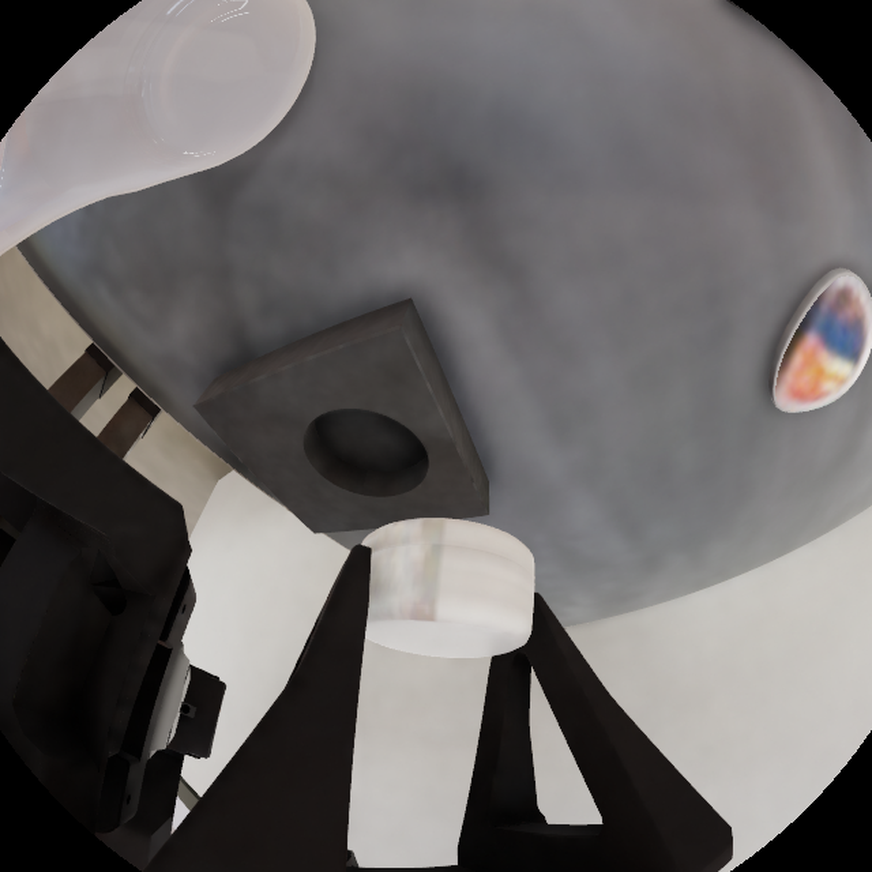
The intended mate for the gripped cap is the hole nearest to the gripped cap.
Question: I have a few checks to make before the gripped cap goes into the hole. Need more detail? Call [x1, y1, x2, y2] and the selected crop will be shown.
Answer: [230, 260, 690, 720]
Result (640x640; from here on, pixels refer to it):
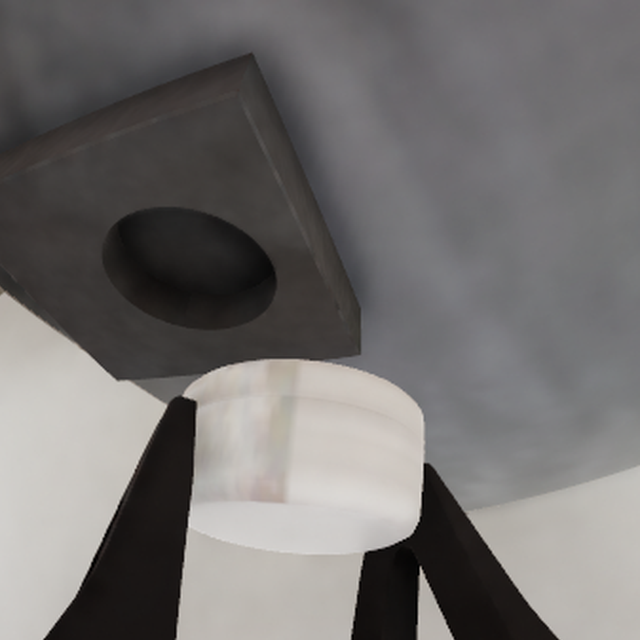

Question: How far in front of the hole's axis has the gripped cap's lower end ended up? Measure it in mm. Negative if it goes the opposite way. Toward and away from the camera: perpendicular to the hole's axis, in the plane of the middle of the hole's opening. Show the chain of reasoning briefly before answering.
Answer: Leading end at [301, 419], hole at [186, 276]
Gap along the axis ≈ 38.0 mm
Pushed straight in, it lands at [313, 261]
Its miss has a component of 37.9 px toward the viewer
Scale that way ≈ 2.93 px/mm
Offset = 37.9 / 2.93 = 12.9 mm
Final answer: 12.9

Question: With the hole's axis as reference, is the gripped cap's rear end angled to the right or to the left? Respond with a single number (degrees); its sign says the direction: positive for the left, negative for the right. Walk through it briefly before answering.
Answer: Leading end at [301, 419]
20 mm back along its center line: [290, 530]
If it were straight, that would be at [292, 530]
The difference has a component of 1.8 px to the left
At about 6.35 px/mm, that's 1.8 / 6.35 = 0.3 mm
Its rear end leans asin(0.3 / 20) = 1° that way, so its leading end points to the right
Final answer: 1

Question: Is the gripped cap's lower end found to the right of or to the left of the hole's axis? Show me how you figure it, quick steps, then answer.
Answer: Leading end at [301, 419], hole at [186, 276]
Gap along the axis ≈ 38.0 mm
Pushed straight in, it lands at [313, 261]
Its miss has a component of 122.2 px to the right
Scale that way ≈ 4.39 px/mm
Offset = 122.2 / 4.39 = 27.8 mm
Final answer: right
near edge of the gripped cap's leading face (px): [332, 358]
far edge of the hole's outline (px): [184, 327]
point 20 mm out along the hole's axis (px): [167, 345]
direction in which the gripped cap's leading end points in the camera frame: [0.10, -0.70, 0.71]
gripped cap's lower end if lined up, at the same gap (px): [147, 420]
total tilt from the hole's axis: 1 degree
